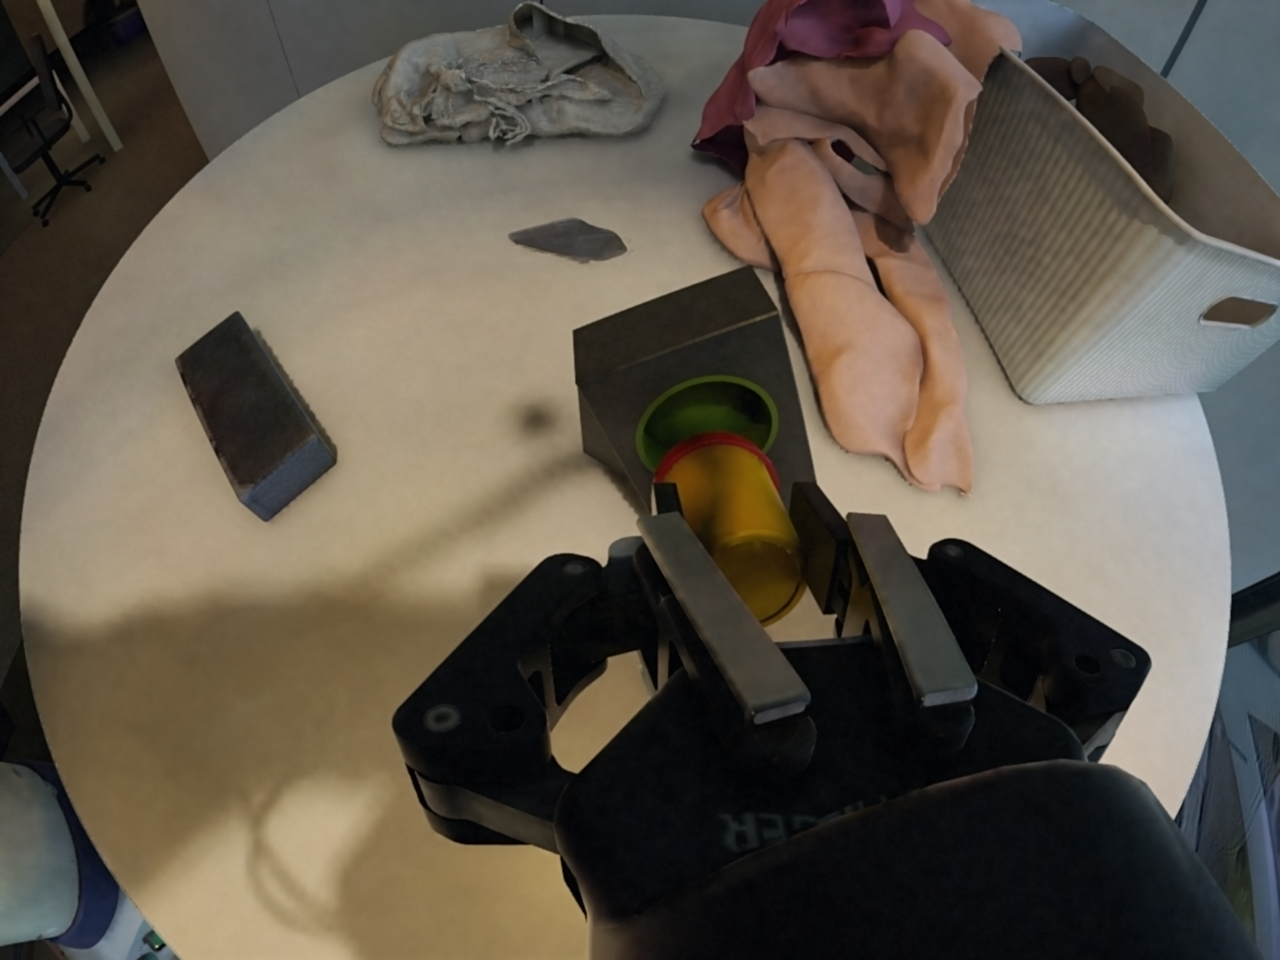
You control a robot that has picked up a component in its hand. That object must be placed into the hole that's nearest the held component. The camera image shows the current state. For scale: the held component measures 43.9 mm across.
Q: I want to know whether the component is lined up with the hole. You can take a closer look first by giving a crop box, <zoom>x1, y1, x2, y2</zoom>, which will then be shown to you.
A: <zoom>400, 250, 870, 720</zoom>
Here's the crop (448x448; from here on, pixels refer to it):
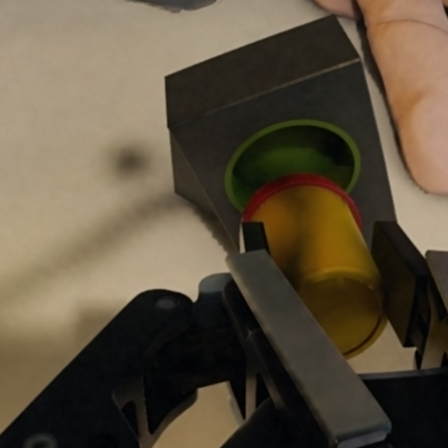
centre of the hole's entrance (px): [293, 176]
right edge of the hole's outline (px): [354, 158]
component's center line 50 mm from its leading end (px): [326, 306]
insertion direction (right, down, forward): [-0.12, -0.72, 0.69]
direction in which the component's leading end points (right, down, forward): [-0.07, -0.48, 0.88]
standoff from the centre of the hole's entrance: 0.0084 m
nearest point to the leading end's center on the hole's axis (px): [298, 192]
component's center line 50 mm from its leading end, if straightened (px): [327, 339]
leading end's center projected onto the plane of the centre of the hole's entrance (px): [292, 208]
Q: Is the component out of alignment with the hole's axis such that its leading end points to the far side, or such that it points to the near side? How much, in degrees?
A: far side, 17°
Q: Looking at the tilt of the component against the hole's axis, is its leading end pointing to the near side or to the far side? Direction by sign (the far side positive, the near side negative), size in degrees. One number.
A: 17
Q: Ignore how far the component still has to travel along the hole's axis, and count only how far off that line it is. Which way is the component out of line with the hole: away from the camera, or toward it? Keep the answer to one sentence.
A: It is out of line away from the camera.
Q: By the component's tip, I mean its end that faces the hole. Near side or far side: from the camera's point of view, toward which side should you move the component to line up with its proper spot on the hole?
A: Near side
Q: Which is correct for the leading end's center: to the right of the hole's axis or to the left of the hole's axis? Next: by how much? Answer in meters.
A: left, 0.0037 m
